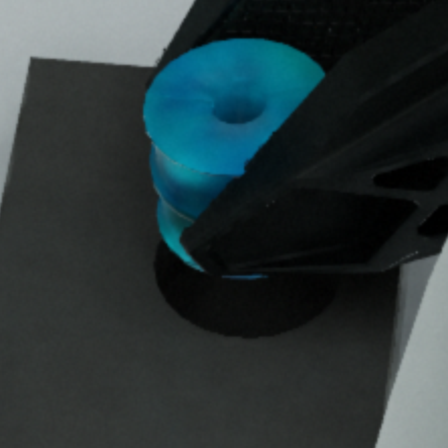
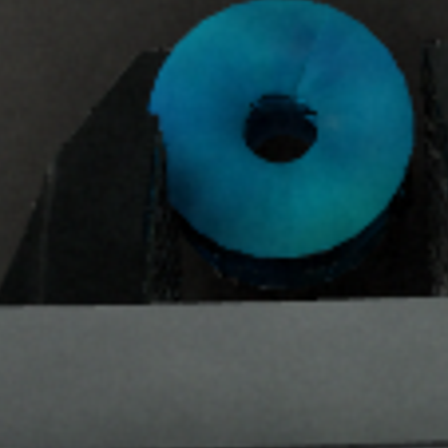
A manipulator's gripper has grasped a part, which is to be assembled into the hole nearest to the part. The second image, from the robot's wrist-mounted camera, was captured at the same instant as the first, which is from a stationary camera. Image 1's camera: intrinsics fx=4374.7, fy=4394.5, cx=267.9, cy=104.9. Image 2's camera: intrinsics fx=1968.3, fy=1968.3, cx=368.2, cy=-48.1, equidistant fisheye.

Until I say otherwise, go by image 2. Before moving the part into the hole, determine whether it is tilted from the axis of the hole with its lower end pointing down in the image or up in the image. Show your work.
Lower end at [284, 169]
10 mm back along its center line: [281, 143]
If it were straight, that would be at [274, 151]
The difference has a component of 8.4 px up in the image
At about 12.38 px/mm, that's 8.4 / 12.38 = 0.7 mm
Its top leans asin(0.7 / 10) = 4° that way, so its lower end points down in the image
Final answer: Down
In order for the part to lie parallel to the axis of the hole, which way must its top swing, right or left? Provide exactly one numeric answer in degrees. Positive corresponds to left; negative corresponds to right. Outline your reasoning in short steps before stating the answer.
Lower end at [284, 169]
10 mm back along its center line: [281, 143]
If it were straight, that would be at [274, 151]
The difference has a component of 7.5 px right
At about 12.49 px/mm, that's 7.5 / 12.49 = 0.6 mm
Its top leans asin(0.6 / 10) = 3° that way, so its lower end points left
Final answer: 3
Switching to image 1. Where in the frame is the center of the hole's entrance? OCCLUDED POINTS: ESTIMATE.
[249, 264]
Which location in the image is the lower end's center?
[250, 210]
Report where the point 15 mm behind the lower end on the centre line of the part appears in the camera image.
[239, 113]
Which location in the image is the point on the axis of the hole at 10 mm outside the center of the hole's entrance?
[248, 204]
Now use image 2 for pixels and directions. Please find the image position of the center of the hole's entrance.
[293, 182]
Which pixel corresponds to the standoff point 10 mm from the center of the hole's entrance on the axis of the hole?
[284, 166]
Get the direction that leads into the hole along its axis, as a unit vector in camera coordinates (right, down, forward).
[0.04, 0.25, 0.97]
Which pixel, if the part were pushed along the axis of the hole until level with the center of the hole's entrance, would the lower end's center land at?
[292, 183]
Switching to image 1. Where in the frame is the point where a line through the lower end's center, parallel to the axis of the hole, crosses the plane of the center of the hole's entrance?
[250, 265]
